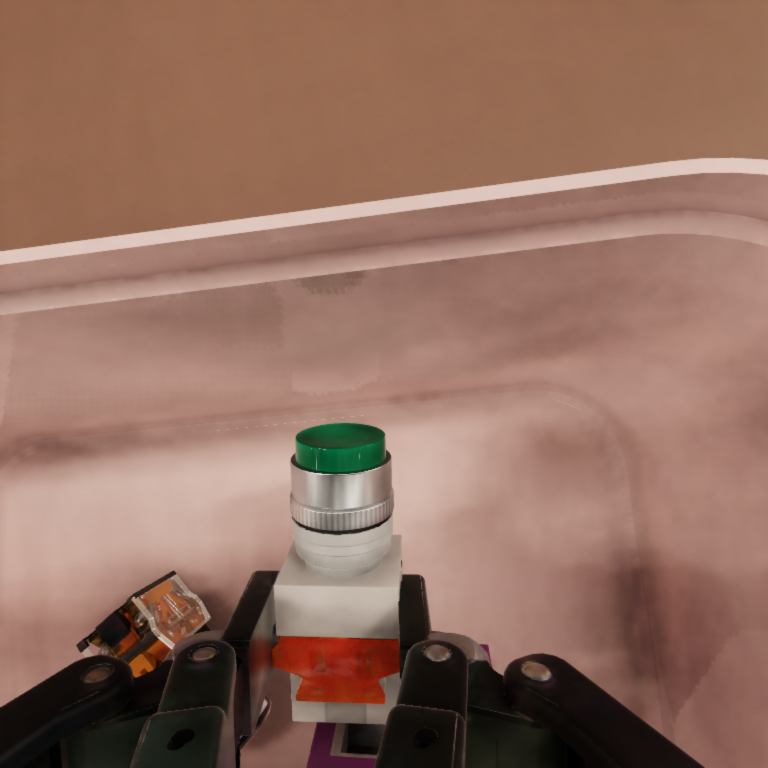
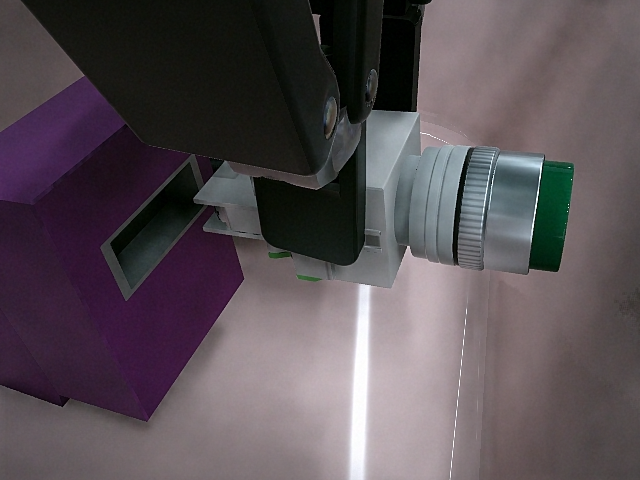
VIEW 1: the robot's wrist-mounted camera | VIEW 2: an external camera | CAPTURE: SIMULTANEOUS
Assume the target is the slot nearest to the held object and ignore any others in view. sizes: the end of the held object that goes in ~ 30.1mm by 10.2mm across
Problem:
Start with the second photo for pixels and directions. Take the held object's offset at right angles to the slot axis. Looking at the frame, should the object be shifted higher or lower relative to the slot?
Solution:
Lower
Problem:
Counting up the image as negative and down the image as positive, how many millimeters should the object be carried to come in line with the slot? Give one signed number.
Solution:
+12.9 mm
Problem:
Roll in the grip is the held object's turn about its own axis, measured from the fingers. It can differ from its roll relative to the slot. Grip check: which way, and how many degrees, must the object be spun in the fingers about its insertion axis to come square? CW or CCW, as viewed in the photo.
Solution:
CCW 3°
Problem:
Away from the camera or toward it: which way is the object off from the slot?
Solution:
away
